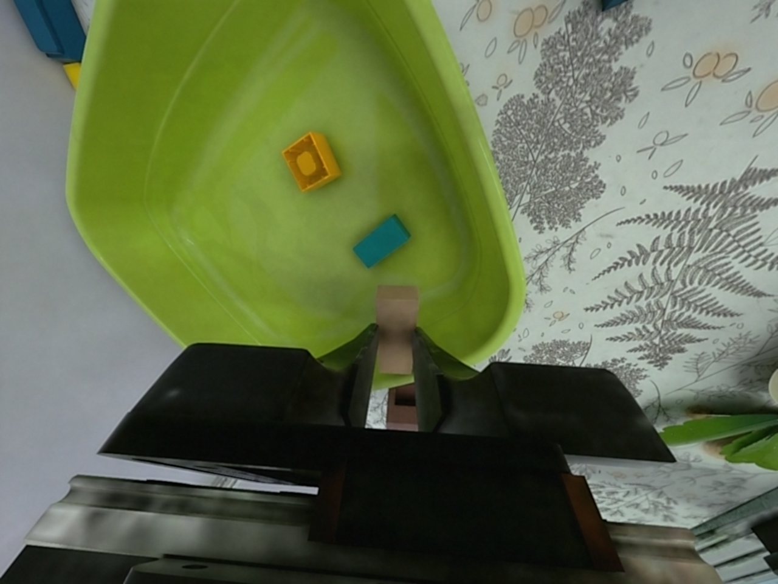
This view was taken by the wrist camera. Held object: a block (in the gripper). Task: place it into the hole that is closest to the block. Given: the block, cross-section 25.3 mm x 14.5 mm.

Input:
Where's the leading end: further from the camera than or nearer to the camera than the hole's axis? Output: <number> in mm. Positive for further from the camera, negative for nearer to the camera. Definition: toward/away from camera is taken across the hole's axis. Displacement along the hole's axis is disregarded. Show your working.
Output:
Leading end at [395, 365], hole at [407, 397]
Gap along the axis ≈ 71.0 mm
Pushed straight in, it lands at [396, 399]
Its miss has a component of 2.1 px nearer to the camera
Scale that way ≈ 1.02 px/mm
Offset = 2.1 / 1.02 = 2.1 mm
Answer: -2.1
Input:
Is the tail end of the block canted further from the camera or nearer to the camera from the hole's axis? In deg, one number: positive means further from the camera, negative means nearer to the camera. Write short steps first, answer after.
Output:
If it were straight, the block would be seen about 27° from end-on
It's seen about 34° from end-on
Its tail end leans 34 - 27 = 7° further from the camera, so its leading end points nearer to the camera
Answer: +7
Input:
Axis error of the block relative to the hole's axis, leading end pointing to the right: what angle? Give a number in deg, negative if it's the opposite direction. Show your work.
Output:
Leading end at [395, 365]
50 mm back along its center line: [396, 321]
If it were straight, that would be at [393, 328]
The difference has a component of 2.6 px to the right
At about 1.53 px/mm, that's 2.6 / 1.53 = 1.7 mm
Its tail end leans asin(1.7 / 50) = 2° that way, so its leading end points to the left
Answer: -2
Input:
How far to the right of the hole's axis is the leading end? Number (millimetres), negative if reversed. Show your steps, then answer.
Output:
Leading end at [395, 365], hole at [407, 397]
Gap along the axis ≈ 71.0 mm
Pushed straight in, it lands at [396, 399]
Its miss has a component of 11.1 px to the left
Scale that way ≈ 0.98 px/mm
Offset = 11.1 / 0.98 = 11.3 mm
Answer: -11.3
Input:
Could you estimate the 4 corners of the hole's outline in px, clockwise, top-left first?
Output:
[394, 388], [420, 390], [421, 407], [393, 405]
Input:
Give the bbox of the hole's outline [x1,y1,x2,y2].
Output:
[393, 388, 421, 407]
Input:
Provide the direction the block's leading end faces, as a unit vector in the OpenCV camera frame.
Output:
[0.00, 0.78, 0.62]
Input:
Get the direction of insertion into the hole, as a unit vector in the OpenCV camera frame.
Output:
[0.04, 0.71, 0.71]
